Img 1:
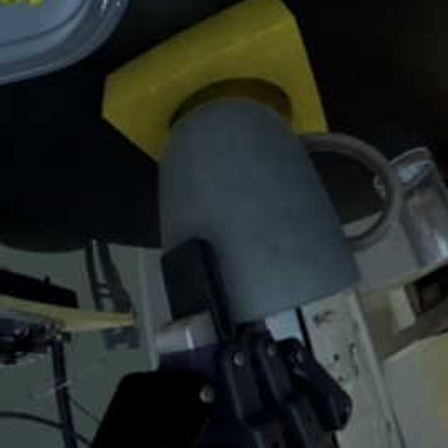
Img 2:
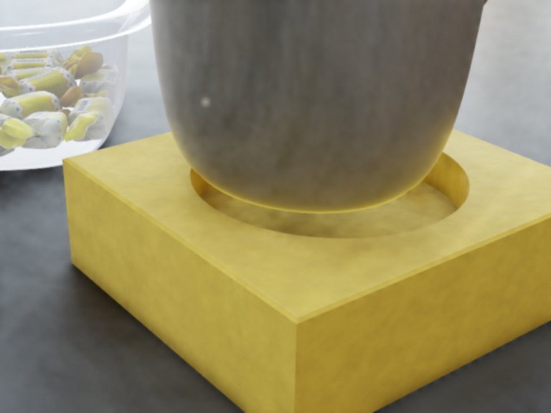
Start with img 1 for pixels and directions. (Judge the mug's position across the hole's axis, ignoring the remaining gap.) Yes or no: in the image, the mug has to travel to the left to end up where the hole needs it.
No

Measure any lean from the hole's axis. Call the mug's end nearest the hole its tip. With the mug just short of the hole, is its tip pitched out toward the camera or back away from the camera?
Out toward the camera

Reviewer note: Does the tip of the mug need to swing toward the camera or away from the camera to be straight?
The tip needs to swing 3° away from the camera.

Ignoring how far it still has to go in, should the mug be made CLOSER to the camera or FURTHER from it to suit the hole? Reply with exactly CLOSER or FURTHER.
FURTHER

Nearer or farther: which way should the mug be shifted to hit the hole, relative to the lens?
Farther
